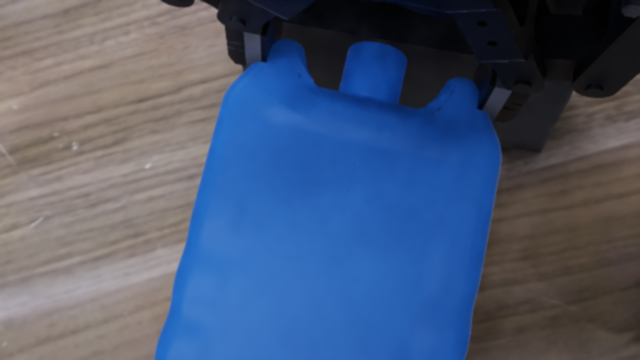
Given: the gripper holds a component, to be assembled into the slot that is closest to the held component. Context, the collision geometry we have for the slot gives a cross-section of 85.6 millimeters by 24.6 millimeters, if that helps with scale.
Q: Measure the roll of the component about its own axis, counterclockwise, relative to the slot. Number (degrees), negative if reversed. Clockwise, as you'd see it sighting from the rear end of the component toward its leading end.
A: -5

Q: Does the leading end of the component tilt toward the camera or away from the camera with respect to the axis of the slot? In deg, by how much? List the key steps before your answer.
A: If it were straight, the component would be seen about 62° from end-on
It's seen about 67° from end-on
Its rear end leans 67 - 62 = 5° away from the camera, so its leading end points toward the camera
=> 5° toward

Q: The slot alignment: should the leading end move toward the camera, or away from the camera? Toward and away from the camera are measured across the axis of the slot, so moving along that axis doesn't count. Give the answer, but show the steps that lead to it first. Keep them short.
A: Leading end at [378, 53], slot at [391, 22]
Gap along the axis ≈ 15.1 mm
Pushed straight in, it lands at [387, 13]
Its miss has a component of 7.6 px toward the camera
Scale that way ≈ 1.57 px/mm
Offset = 7.6 / 1.57 = 4.8 mm
=> away
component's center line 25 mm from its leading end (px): [361, 125]
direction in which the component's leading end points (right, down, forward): [0.22, -0.94, 0.24]
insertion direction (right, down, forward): [0.22, -0.92, 0.33]
